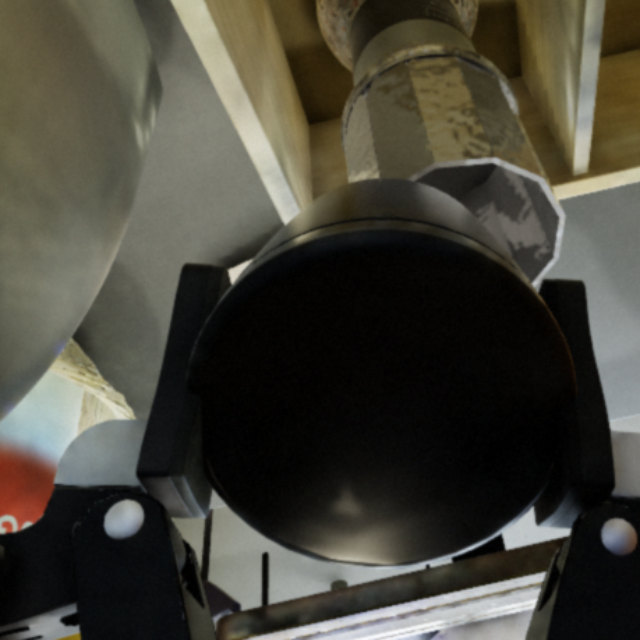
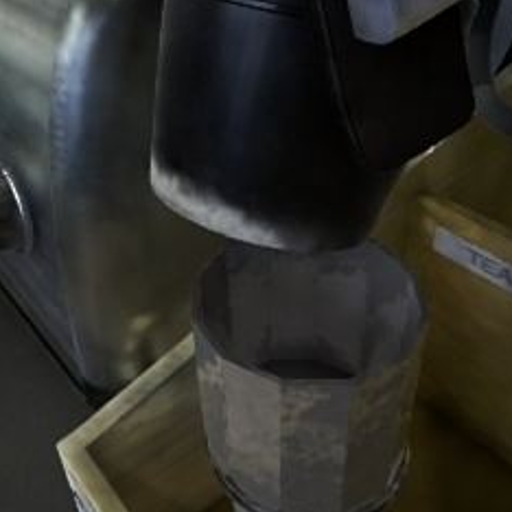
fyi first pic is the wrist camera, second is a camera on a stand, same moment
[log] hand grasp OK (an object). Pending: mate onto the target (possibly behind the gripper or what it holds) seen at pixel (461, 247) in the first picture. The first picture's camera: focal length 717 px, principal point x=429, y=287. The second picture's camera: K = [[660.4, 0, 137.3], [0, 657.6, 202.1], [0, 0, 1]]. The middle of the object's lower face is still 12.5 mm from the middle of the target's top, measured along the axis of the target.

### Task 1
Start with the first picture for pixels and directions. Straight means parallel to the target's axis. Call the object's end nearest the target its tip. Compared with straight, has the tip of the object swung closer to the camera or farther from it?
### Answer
farther
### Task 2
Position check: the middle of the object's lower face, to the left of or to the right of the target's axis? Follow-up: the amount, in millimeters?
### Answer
Left, 19 mm
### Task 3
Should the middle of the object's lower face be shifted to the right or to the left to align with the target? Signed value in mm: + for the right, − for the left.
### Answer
19
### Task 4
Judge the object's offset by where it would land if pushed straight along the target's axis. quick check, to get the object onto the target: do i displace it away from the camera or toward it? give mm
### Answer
away from the camera, 4 mm
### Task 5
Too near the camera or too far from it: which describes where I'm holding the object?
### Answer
Too near the camera.
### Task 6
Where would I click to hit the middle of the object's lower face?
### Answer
x=386, y=291
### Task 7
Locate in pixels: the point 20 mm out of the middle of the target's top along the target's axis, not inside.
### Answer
x=478, y=308
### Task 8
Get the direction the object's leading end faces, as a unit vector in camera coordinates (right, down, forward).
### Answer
[-0.06, -0.37, 0.93]
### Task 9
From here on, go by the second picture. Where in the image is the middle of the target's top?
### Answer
x=304, y=293
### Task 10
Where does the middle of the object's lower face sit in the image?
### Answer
x=258, y=202
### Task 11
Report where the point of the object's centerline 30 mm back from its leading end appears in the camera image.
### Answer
x=294, y=72
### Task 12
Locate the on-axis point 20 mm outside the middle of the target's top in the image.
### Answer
x=305, y=220
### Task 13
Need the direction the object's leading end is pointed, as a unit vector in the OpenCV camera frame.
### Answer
[-0.18, 0.91, 0.38]
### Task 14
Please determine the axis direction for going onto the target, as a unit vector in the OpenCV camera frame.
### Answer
[0.14, 0.80, 0.58]
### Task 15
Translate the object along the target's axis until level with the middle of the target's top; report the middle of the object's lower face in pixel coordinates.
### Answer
x=259, y=244
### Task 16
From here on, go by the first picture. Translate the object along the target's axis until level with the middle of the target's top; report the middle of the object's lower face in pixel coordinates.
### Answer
x=380, y=253
